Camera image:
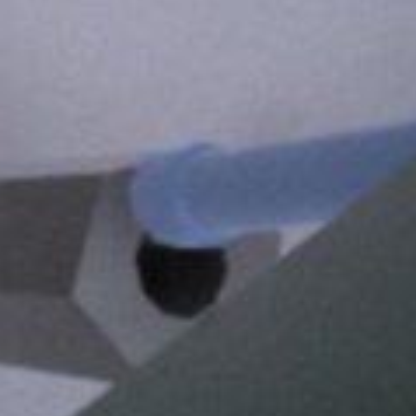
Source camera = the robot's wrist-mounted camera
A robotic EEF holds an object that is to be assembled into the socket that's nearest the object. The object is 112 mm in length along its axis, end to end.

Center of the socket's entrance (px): (180, 265)
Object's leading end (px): (168, 198)
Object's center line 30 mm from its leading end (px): (369, 175)
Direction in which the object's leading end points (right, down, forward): [-0.36, 0.07, 0.93]
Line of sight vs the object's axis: 23°
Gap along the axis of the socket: 4.2 mm
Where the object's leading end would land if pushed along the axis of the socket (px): (142, 199)
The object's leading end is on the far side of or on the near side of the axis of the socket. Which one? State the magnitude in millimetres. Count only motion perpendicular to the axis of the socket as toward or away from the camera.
Near side, 3.3 mm
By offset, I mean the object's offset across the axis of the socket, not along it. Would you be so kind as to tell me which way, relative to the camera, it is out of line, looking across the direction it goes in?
Toward the camera
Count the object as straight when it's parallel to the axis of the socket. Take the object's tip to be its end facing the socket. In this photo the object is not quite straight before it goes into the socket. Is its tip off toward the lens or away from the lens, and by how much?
Away from the lens, 5°
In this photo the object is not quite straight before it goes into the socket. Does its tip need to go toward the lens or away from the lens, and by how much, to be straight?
Toward the lens, 5°
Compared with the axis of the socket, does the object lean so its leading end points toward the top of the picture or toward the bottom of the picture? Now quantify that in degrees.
Down, 2°
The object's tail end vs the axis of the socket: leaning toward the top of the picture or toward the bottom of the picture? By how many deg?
Up, 2°
